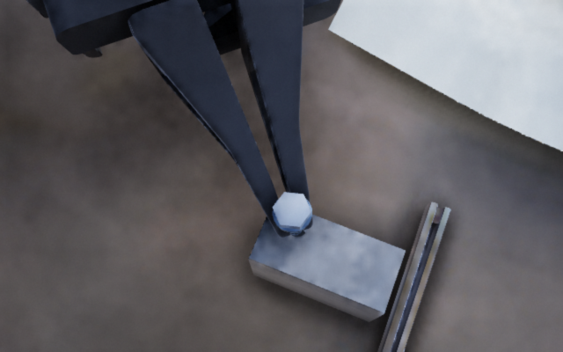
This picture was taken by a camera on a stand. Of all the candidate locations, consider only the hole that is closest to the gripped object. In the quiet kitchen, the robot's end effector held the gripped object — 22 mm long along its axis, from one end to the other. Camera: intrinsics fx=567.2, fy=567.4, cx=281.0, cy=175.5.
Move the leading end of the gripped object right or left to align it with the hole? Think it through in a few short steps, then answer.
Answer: Leading end at [294, 227], hole at [297, 227]
Gap along the axis ≈ 11.1 mm
Pushed straight in, it lands at [293, 234]
Its miss has a component of 3.5 px left
Scale that way ≈ 2.88 px/mm
Offset = 3.5 / 2.88 = 1.2 mm
So: Right
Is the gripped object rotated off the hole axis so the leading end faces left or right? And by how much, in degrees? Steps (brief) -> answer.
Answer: Leading end at [294, 227]
20 mm back along its center line: [292, 210]
If it were straight, that would be at [295, 211]
The difference has a component of 3.1 px left
At about 3.39 px/mm, that's 3.1 / 3.39 = 0.9 mm
Its top leans asin(0.9 / 20) = 3° that way, so its leading end points right
So: Right, 3°
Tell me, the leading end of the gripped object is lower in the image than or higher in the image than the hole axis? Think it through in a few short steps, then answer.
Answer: Leading end at [294, 227], hole at [297, 227]
Gap along the axis ≈ 11.1 mm
Pushed straight in, it lands at [293, 234]
Its miss has a component of 7.0 px toward the bottom of the picture
Scale that way ≈ 2.82 px/mm
Offset = 7.0 / 2.82 = 2.5 mm
So: Lower
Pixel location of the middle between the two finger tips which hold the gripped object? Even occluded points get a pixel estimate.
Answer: [295, 232]
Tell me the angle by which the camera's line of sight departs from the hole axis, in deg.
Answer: 13°
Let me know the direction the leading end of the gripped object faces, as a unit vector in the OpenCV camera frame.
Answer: [0.05, 0.33, 0.94]
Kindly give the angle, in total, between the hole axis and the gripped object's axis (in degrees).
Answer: 3°
